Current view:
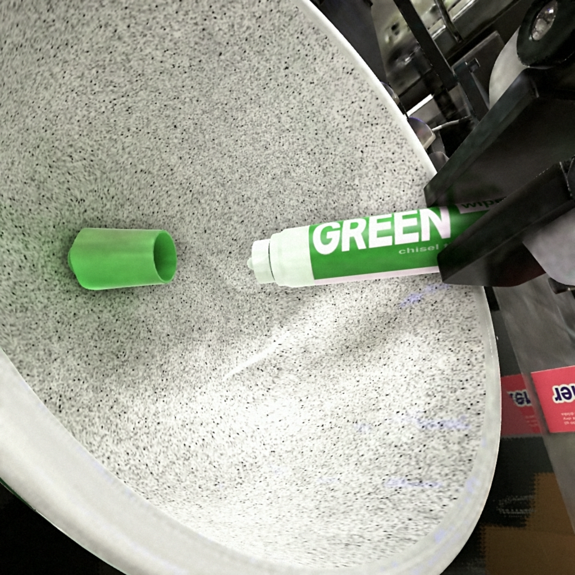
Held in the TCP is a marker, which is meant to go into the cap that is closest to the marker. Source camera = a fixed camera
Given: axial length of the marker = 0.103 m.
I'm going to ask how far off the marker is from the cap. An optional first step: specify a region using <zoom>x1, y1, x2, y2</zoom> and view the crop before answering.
<zoom>40, 100, 390, 450</zoom>
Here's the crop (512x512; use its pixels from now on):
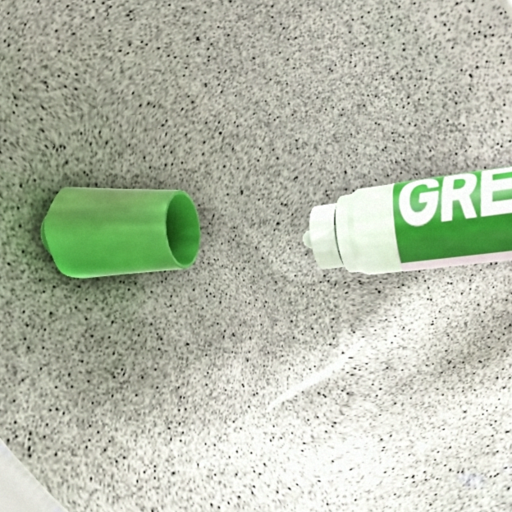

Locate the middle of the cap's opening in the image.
x=183, y=229

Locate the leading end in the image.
x=303, y=240

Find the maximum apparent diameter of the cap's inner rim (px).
72 px

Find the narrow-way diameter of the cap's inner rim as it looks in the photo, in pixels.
32 px

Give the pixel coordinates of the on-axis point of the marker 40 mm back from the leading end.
x=496, y=215

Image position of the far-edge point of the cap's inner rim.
x=199, y=229

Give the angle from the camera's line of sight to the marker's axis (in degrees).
72 degrees

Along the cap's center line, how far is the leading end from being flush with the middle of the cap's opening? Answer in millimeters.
22.7 mm

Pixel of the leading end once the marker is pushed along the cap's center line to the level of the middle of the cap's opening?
x=201, y=243

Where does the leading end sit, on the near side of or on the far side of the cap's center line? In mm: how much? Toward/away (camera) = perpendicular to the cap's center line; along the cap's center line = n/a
far side, 8.0 mm

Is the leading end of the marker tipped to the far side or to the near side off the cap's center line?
far side

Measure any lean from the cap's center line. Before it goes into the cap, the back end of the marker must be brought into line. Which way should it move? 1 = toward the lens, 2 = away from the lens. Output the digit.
2

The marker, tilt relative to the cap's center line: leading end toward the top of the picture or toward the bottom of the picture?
down
